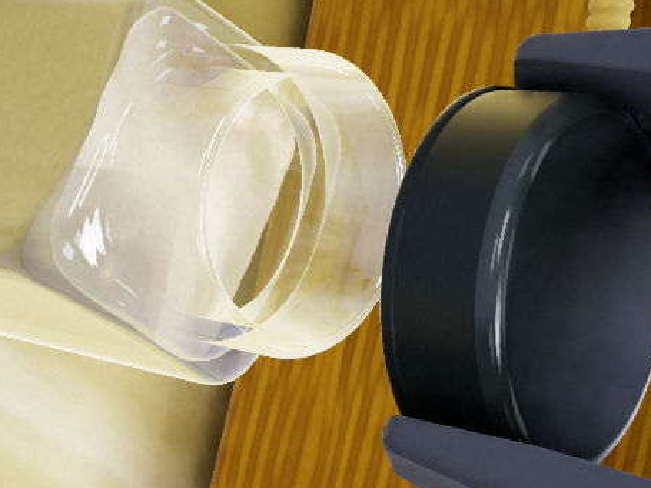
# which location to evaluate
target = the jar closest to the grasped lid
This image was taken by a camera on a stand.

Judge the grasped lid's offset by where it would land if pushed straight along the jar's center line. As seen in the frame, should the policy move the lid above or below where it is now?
Above
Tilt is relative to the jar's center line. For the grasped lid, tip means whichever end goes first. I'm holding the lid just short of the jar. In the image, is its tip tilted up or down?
Down
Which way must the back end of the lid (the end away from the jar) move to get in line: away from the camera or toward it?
Toward it
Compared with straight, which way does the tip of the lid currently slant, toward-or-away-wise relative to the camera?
Toward the camera
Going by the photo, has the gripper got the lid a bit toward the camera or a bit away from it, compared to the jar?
A bit away from the camera, 2.6 mm.
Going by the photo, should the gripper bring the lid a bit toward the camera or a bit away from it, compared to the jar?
A bit toward the camera, 2.6 mm.
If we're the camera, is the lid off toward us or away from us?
away from us
